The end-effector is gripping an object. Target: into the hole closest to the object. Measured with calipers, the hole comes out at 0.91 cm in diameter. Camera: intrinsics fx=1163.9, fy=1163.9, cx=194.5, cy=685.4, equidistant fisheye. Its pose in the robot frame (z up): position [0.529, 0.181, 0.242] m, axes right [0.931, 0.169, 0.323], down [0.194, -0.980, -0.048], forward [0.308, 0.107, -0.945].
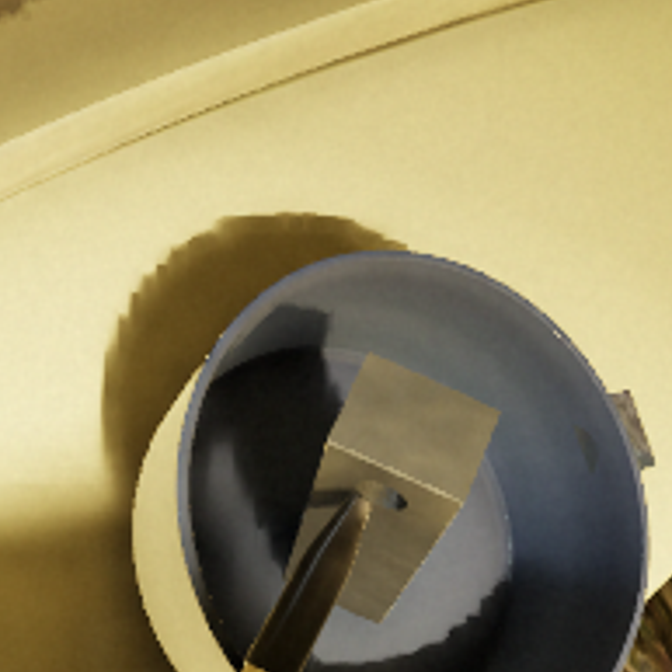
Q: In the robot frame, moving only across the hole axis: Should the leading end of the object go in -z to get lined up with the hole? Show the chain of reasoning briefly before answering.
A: Move right ≈ 3.1 mm, along [0.90, -0.26, 0.34]
Move away from the camera ≈ -1.6 mm, along [0.33, -0.09, -0.94]
z: 3.1 × 0.34 + -1.6 × -0.94 = 2.6 mm
=> no
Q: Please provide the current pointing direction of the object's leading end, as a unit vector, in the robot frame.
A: [0.29, 0.95, 0.13]
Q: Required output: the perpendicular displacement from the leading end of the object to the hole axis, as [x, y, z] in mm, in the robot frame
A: [2.2, -0.6, 2.5]
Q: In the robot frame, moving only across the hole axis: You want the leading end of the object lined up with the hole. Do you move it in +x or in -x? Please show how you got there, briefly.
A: Move right ≈ 3.1 mm, along [0.90, -0.26, 0.34]
Move away from the camera ≈ -1.6 mm, along [0.33, -0.09, -0.94]
x: 3.1 × 0.9 + -1.6 × 0.33 = 2.3 mm
=> +x
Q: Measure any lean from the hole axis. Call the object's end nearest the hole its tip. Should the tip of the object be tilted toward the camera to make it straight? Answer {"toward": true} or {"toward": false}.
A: {"toward": false}
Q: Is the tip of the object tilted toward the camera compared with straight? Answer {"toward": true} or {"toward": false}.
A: {"toward": true}
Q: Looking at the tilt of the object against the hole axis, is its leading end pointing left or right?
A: right
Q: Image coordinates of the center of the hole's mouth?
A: (382, 495)
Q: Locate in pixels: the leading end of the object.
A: (360, 499)
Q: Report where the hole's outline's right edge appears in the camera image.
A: (407, 506)
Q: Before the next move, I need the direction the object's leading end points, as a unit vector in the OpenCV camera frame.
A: [0.47, -0.88, 0.07]
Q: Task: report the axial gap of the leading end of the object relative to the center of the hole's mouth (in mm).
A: 1.5 mm
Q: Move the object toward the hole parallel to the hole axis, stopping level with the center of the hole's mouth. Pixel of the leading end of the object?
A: (364, 491)
